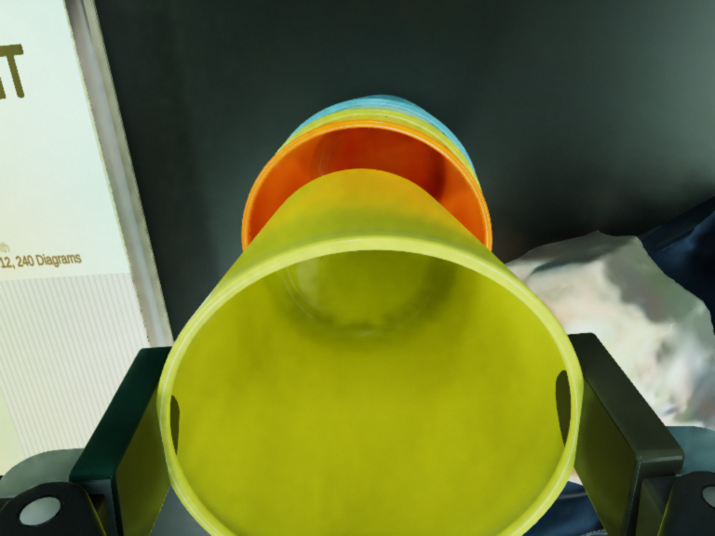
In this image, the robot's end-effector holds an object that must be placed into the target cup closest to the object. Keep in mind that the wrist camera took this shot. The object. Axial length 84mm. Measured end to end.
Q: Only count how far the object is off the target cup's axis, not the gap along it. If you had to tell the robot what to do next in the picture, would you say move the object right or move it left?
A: I'd say move it right.
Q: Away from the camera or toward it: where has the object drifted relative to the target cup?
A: Away from it
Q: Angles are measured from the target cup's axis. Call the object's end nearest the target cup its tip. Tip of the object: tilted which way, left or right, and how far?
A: 6° to the left
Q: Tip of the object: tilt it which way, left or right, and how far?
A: 6° to the right
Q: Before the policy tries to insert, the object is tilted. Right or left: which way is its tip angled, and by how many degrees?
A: Left, 6 degrees
